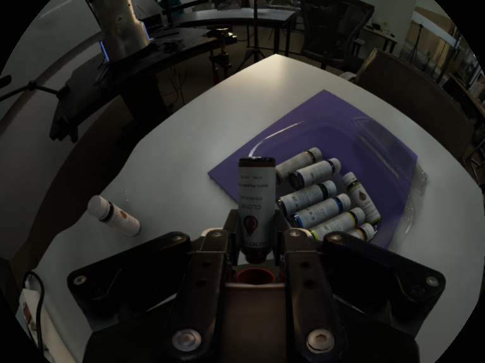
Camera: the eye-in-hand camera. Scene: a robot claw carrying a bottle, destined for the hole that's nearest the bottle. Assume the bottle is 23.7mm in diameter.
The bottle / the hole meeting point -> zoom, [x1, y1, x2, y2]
[170, 110, 350, 290]
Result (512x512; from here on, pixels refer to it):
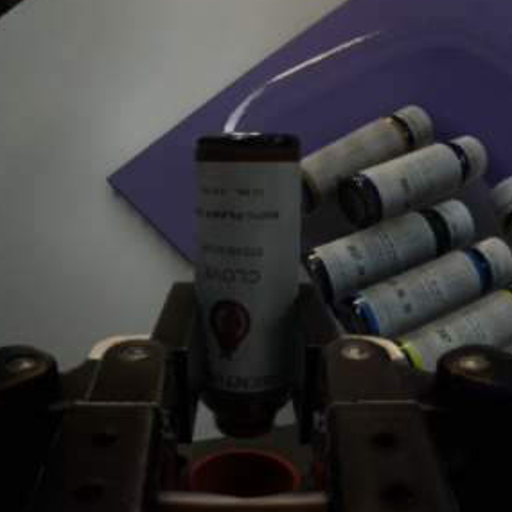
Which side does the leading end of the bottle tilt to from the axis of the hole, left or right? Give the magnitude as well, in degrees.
Right, 1.2 degrees
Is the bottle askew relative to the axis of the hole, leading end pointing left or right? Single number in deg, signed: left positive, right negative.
-1.2
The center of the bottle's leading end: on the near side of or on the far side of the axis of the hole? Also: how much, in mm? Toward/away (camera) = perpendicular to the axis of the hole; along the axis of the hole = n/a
Far side, 7 mm
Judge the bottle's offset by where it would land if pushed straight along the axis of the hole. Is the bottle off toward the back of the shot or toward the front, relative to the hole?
Toward the back
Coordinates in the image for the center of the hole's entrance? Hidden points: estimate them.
(244, 478)
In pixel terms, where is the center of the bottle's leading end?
(244, 421)
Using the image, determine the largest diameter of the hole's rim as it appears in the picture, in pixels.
100 px
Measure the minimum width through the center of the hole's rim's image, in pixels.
56 px
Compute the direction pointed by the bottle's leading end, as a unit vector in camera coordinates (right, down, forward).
[0.00, 0.99, 0.10]
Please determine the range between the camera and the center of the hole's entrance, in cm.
13.3 cm
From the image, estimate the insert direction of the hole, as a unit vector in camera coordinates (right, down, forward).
[-0.02, 1.00, 0.09]
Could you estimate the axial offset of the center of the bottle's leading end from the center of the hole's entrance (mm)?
12 mm
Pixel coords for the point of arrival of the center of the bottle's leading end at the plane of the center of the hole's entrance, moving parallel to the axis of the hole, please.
(241, 461)
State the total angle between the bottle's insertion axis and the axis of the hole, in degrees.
1.4 degrees
